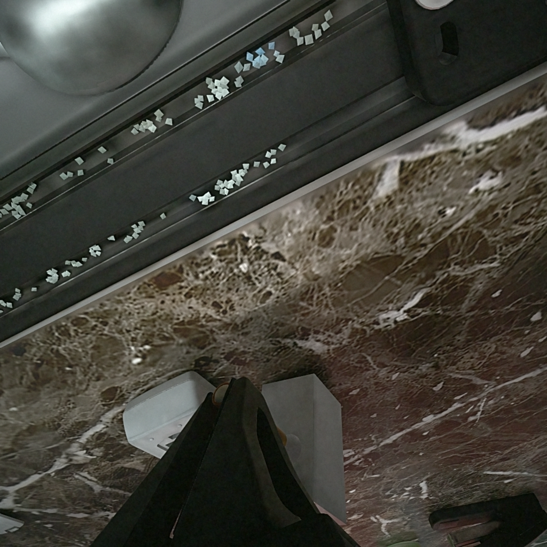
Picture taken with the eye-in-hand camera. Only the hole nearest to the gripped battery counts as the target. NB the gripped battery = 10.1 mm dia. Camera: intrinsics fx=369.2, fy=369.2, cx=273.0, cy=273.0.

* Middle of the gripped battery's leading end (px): (278, 443)
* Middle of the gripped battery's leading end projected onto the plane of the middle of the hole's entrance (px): (293, 455)
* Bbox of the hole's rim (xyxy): [274, 434, 301, 466]
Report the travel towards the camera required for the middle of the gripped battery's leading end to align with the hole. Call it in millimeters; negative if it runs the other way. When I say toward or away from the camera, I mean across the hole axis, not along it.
-4
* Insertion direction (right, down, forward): [0.50, 0.66, 0.57]
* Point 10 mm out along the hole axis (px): (277, 441)
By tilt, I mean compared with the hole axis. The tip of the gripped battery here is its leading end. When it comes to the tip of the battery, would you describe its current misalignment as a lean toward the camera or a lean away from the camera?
Toward
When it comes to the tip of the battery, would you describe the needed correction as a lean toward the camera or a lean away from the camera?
Away
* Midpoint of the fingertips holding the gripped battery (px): (234, 398)
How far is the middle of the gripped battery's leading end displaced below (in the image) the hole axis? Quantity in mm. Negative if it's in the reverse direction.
0
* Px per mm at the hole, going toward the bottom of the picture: 2.2
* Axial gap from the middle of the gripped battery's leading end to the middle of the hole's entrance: 14 mm
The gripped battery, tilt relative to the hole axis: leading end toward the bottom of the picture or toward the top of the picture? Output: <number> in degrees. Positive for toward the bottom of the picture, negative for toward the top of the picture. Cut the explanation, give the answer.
2
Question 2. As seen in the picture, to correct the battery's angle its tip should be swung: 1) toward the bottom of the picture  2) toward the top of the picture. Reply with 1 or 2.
2
